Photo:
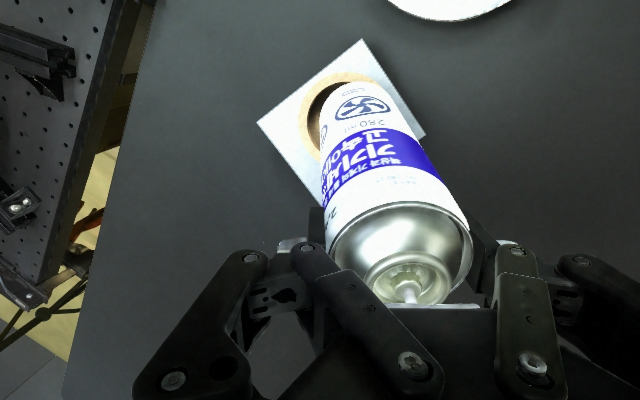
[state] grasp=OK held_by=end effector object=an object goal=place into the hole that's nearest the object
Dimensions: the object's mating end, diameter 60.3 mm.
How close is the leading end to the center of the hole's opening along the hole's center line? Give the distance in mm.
Unclear from nearly end-on: about 0 to 31 mm. A side view would help.
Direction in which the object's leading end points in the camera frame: [-0.01, -0.54, 0.84]
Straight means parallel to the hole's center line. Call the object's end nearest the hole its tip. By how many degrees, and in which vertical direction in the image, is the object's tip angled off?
18° up
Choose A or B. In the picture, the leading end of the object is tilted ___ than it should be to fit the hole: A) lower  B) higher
B
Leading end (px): [357, 118]
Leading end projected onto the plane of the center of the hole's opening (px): [356, 118]
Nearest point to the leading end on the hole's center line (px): [346, 123]
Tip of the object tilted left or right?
Left
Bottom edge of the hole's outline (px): [345, 161]
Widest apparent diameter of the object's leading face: 75 px
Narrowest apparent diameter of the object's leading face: 69 px
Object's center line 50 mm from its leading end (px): [364, 144]
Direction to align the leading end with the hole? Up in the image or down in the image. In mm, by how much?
Down, 3.4 mm
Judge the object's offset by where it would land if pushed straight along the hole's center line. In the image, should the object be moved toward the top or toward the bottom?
Bottom
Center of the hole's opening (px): [345, 122]
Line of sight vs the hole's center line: 4°
